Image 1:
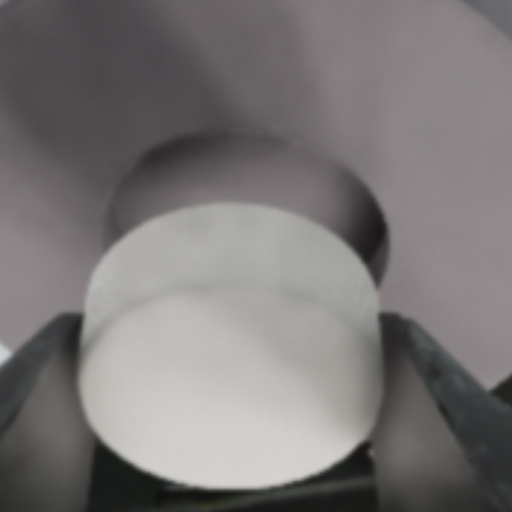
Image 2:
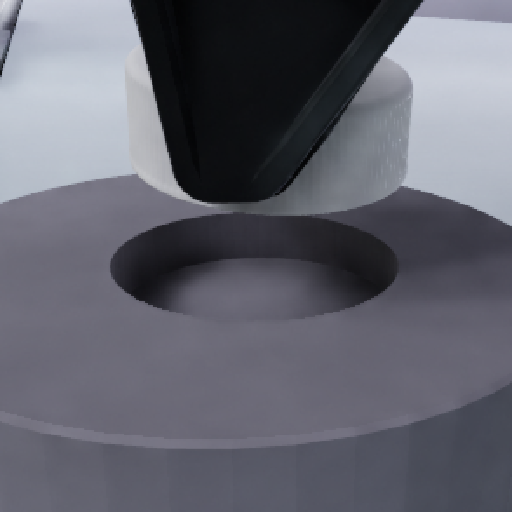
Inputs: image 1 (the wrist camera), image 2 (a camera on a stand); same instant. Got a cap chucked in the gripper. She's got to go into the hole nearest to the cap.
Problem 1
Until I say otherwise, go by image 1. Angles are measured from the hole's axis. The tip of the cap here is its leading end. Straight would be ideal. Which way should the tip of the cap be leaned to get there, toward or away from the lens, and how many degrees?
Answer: Toward the lens, 2°
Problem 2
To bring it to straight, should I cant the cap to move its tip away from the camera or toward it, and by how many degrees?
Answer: Tip toward the camera, 2°
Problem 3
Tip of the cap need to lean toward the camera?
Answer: Yes
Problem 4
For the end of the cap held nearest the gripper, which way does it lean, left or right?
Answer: right
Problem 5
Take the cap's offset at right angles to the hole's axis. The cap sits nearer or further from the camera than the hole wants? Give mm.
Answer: Nearer, 2.2 mm.
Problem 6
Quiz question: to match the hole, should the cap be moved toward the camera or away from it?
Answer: Away from it
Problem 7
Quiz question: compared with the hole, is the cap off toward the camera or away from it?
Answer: Toward it
